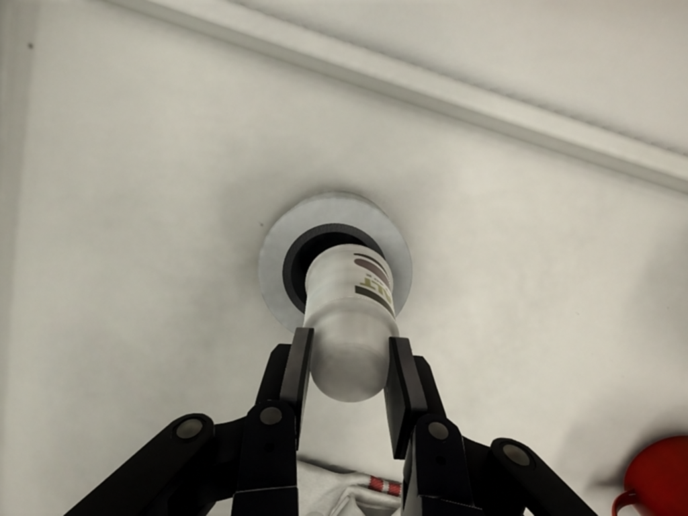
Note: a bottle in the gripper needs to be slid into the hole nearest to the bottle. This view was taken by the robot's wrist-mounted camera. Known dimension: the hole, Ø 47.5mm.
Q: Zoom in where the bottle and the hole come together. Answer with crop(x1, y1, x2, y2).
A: crop(180, 190, 440, 450)
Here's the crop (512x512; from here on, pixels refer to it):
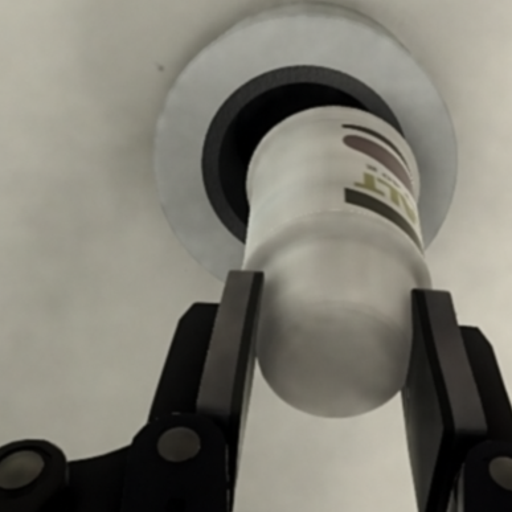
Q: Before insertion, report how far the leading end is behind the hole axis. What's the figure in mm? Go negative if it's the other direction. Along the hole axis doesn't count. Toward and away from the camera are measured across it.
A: 3.0
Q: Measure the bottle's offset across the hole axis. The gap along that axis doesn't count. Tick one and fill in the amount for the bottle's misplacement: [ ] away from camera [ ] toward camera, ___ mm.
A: Away from camera, 3.0 mm
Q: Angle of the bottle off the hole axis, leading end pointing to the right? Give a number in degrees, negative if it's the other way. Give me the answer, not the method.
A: 0
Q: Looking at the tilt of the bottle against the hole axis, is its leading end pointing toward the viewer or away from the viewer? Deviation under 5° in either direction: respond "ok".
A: Toward
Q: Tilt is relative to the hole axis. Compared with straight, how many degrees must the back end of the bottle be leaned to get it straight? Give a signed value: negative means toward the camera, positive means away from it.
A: -10°
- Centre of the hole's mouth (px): (305, 167)
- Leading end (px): (332, 184)
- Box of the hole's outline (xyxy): [218, 82, 391, 247]
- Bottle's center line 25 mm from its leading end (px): (333, 235)
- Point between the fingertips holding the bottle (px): (335, 314)
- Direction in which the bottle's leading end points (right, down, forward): [0.00, -0.41, 0.91]
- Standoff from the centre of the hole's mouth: 5.0 mm
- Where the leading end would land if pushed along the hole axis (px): (332, 179)
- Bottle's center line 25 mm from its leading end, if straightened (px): (334, 218)
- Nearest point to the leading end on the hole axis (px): (304, 173)
